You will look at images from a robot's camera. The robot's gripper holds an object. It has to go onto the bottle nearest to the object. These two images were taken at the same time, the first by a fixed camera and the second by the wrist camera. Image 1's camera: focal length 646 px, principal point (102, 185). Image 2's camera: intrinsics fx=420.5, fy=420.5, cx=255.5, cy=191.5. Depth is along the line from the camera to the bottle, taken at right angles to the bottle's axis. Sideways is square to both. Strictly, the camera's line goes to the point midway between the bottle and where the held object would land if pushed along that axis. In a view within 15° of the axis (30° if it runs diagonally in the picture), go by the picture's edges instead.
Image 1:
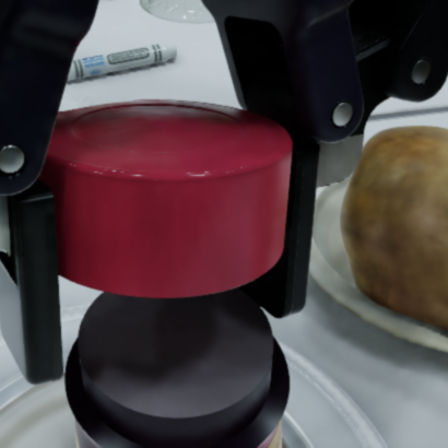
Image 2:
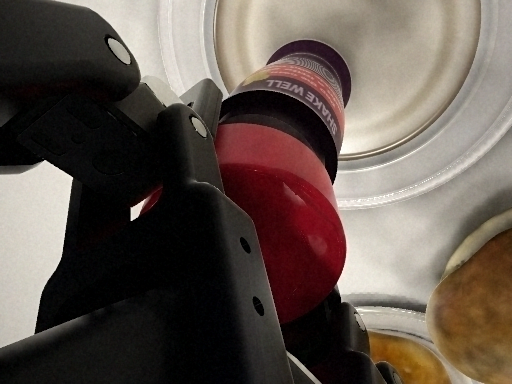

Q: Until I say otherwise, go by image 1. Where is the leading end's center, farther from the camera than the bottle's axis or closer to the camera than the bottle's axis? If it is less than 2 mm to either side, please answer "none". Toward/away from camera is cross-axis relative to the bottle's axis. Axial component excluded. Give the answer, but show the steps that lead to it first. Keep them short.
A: Image 1: leading end at (154, 233), bottle at (173, 334)
Image 2: leading end at (242, 207), bottle at (257, 175)
Let g be the gap along the axis, d the offset away from image 1's camera, and s the offset to the right in image 1
s ≈ -3.1 mm
In image 1 it looks 19.5 mm out along the axis: 0.67 g + 0.74 d + 0.01 s = 19.5
In image 2 it looks 9.6 mm out along the axis: 0.52 g - 0.48 d + 0.71 s = 9.6
Solving: g = 25.6 mm, d = 3.2 mm
Final answer: Farther

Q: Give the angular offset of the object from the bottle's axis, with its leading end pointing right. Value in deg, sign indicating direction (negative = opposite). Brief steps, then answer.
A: Leading end at (154, 233)
20 mm back along its center line: (156, 137)
If it were straight, that would be at (150, 148)
The difference has a component of 6.7 px right
At about 5.44 px/mm, that's 6.7 / 5.44 = 1.2 mm
Its rear end leans asin(1.2 / 20) = 3° that way, so its leading end points left
Final answer: -3

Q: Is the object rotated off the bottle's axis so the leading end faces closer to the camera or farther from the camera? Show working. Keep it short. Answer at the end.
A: If it were straight, the object would be seen about 51° from end-on
It's seen about 65° from end-on
Its rear end leans 65 - 51 = 14° farther from the camera, so its leading end points closer to the camera
Final answer: Closer
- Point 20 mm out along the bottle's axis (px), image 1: (171, 265)
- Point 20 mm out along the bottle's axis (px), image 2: (240, 206)
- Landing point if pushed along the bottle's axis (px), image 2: (264, 166)
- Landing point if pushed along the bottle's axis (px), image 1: (159, 324)
